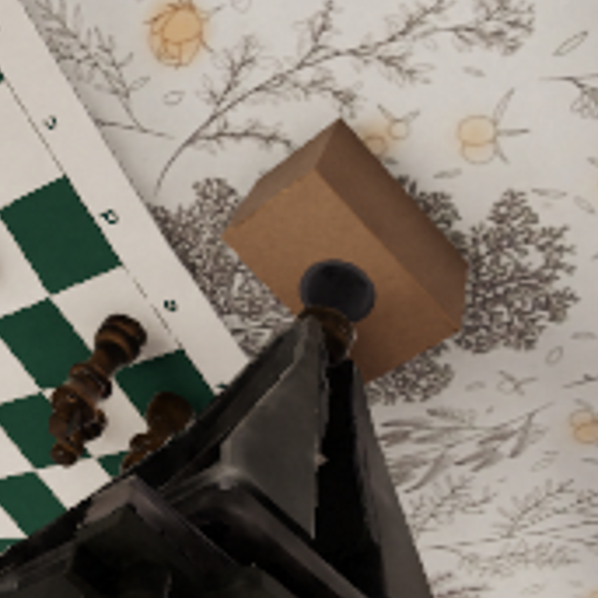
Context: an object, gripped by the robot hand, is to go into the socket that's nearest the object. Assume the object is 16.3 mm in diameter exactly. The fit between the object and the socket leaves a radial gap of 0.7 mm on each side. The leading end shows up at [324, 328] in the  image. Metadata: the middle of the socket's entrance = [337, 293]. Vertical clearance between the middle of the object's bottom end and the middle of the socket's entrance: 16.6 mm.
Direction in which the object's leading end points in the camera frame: [0.33, -0.45, 0.83]
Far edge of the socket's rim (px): [328, 317]
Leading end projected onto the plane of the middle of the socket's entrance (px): [337, 293]

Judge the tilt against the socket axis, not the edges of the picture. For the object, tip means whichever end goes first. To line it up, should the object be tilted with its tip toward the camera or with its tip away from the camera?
Tilt it 9.0° with its tip away from the camera.

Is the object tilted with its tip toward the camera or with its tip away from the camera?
It's tilted 9.0° with its tip toward the camera.
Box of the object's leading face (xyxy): [294, 304, 355, 351]
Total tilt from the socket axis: 9.3°
